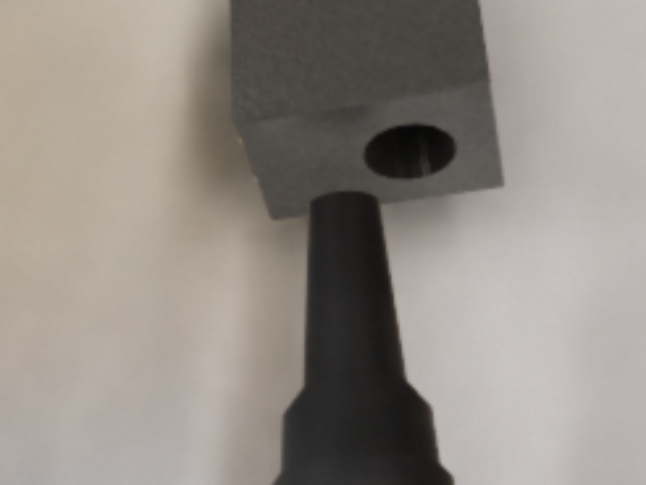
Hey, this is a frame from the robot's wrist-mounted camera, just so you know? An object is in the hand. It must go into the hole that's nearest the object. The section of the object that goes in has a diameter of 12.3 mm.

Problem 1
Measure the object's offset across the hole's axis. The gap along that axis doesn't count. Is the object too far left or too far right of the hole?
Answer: left
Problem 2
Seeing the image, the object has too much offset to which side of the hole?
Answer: The left
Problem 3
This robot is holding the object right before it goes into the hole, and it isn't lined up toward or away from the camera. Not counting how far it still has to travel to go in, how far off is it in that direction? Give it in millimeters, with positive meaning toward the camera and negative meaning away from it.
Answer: +3.4 mm
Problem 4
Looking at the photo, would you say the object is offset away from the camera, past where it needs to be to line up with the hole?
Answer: No
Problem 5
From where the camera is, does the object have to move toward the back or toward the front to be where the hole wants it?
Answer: back
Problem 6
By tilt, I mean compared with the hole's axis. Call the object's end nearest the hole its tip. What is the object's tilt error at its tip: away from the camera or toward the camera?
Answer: The tip is off by 14° toward the camera.
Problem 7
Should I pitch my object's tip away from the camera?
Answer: Yes.
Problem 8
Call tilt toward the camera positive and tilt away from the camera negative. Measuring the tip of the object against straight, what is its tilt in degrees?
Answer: +14°
